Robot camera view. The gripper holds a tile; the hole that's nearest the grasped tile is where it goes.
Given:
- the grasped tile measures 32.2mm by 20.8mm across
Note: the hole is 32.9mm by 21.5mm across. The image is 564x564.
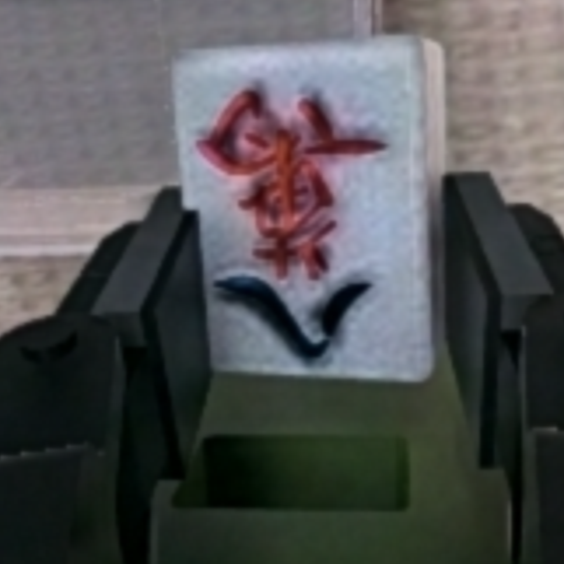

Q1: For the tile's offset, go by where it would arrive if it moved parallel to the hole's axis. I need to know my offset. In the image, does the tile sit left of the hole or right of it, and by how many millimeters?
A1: Right of it, 5 mm
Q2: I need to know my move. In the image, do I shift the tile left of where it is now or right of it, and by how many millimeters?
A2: Left of it, 5 mm
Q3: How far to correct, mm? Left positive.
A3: 5 mm
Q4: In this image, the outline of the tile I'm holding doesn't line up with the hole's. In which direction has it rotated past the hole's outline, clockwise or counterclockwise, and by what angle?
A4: Clockwise, 11°.
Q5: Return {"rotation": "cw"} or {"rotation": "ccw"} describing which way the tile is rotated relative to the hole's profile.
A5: {"rotation": "cw"}
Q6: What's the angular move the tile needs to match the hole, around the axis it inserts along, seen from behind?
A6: 11 degrees counterclockwise
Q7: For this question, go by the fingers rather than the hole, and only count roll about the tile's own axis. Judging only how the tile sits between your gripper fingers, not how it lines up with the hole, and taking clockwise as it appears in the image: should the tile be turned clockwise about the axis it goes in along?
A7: No
